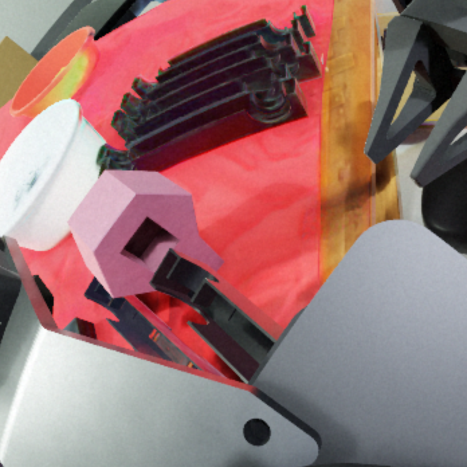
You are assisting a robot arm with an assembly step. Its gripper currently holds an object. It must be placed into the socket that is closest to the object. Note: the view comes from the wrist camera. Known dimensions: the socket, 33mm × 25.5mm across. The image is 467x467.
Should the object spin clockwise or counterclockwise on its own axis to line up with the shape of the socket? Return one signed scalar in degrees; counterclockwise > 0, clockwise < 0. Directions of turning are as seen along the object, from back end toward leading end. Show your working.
Across its leading end, its midline runs from [168, 290] to [189, 256]
Matched to the socket, that would run from [166, 289] to [191, 257]
So it's rolled about 8° counterclockwise
Answer: -8
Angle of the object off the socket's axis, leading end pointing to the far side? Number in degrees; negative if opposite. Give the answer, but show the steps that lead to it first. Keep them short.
Leading end at [178, 273]
50 mm back along its center line: [229, 320]
If it were straight, that would be at [234, 323]
The difference has a component of 5.0 px to the near side
At about 1.2 px/mm, that's 5.0 / 1.2 = 4.2 mm
Its back end leans asin(4.2 / 50) = 5° that way, so its leading end points to the far side
Answer: +5
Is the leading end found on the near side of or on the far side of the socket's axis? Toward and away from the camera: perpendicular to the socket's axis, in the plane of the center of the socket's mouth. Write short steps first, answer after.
Leading end at [178, 273], socket at [151, 246]
Gap along the axis ≈ 35.8 mm
Pushed straight in, it lands at [147, 245]
Its miss has a component of 2.9 px to the near side
Scale that way ≈ 1.24 px/mm
Offset = 2.9 / 1.24 = 2.3 mm
Answer: Near side
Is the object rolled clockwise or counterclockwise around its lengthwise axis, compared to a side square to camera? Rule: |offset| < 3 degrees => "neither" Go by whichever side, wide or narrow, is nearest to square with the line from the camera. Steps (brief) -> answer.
Across its leading end, its midline runs from [168, 290] to [189, 256]
Square to the camera, that would run from [165, 288] to [192, 258]
So it's rolled about 15° counterclockwise
Answer: Counterclockwise
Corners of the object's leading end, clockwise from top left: [169, 247], [206, 264], [186, 296], [148, 283]
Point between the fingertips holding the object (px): [364, 444]
